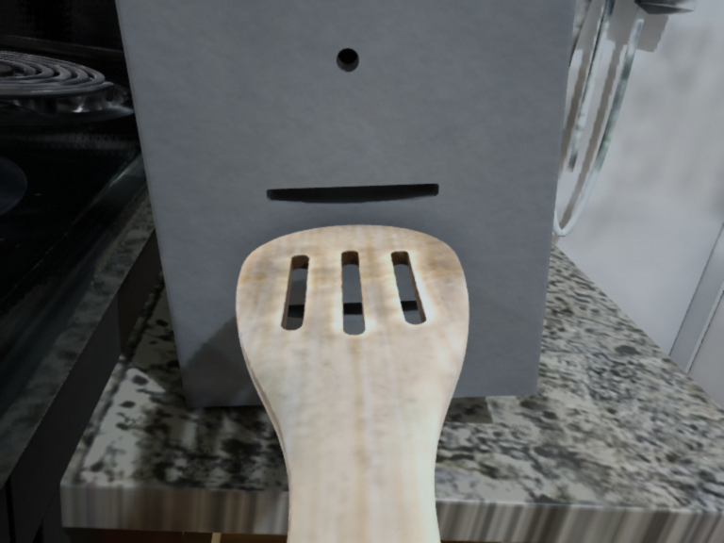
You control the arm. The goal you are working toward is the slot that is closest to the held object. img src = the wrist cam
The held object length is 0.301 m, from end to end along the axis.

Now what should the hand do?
Shift the held object 1 mm right and 7 mm to the near side. Then guide it straight in.
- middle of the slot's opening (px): (352, 196)
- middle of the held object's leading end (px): (348, 229)
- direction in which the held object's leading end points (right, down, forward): [-0.03, -0.38, 0.92]
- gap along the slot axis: 14 mm
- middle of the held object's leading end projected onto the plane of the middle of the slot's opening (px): (348, 215)
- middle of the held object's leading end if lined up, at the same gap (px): (353, 209)
